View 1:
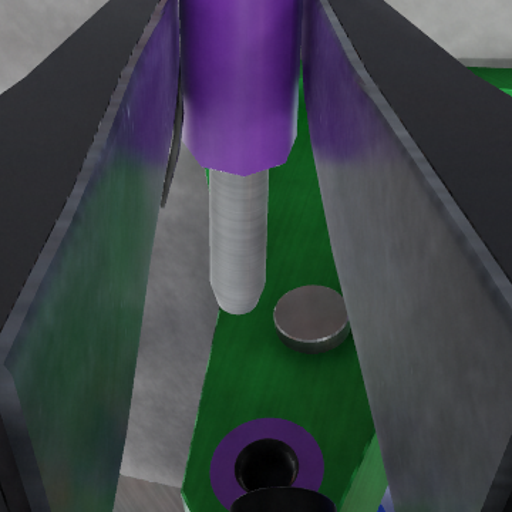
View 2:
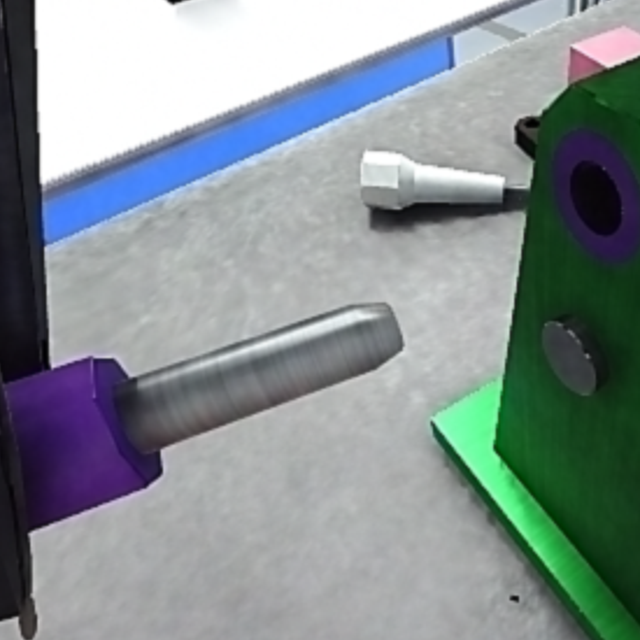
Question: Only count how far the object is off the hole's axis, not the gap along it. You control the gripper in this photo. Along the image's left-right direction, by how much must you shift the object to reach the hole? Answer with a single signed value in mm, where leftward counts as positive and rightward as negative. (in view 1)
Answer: +0.6 mm

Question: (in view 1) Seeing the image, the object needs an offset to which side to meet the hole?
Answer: The left

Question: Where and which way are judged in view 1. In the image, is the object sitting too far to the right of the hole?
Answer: Yes

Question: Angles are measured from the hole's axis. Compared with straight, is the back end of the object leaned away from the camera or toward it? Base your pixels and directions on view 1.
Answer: Toward the camera

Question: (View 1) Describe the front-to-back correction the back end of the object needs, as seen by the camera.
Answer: Leaning away from the camera

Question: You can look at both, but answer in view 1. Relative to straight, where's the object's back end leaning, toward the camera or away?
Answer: It's leaning toward the camera.

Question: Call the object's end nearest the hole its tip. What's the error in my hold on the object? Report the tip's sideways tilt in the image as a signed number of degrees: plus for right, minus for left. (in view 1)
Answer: -9°

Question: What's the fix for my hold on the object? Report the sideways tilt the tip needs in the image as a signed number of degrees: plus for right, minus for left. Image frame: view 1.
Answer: 9°

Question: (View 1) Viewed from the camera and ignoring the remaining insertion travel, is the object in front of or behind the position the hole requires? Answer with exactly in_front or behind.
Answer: behind

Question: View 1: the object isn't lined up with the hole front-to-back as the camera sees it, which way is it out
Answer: back, away from the camera

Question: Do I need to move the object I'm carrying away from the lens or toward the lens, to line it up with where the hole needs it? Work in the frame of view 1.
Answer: I need to move it toward the lens.
